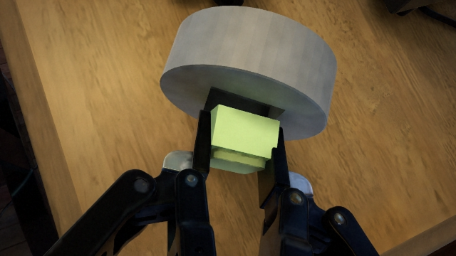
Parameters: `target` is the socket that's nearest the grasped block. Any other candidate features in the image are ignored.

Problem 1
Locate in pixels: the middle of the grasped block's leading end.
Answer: x=237, y=120
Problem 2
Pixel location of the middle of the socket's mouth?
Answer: x=240, y=110
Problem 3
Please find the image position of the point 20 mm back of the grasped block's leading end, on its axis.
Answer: x=231, y=159
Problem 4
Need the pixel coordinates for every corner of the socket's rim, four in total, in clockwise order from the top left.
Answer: x=211, y=86, x=285, y=110, x=264, y=129, x=202, y=110
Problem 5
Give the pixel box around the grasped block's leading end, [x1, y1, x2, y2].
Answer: [199, 103, 280, 134]
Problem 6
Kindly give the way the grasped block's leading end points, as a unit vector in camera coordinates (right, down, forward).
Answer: [0.15, -0.95, 0.28]
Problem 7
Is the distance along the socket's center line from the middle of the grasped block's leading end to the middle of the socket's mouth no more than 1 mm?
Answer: no
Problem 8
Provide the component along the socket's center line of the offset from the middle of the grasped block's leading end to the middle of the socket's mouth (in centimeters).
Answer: 0.7 cm
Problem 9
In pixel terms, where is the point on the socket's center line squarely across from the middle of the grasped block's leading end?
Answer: x=237, y=122
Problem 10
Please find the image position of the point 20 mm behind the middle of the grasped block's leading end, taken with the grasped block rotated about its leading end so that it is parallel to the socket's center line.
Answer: x=227, y=157
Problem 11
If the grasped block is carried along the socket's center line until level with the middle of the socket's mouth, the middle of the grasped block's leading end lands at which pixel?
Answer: x=240, y=108
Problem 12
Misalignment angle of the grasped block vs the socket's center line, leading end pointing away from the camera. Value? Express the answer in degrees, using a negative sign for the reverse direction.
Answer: -1
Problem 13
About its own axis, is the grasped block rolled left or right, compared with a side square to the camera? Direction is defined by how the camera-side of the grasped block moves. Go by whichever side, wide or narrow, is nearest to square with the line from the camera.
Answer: right
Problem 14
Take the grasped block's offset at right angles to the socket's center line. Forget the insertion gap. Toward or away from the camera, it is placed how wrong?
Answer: Too much toward the camera
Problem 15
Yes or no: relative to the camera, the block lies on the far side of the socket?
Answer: No
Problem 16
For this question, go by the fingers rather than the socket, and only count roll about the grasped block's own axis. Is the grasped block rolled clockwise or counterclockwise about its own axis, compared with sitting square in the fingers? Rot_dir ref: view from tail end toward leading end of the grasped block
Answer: clockwise
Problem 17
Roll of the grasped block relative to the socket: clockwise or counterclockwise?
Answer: clockwise
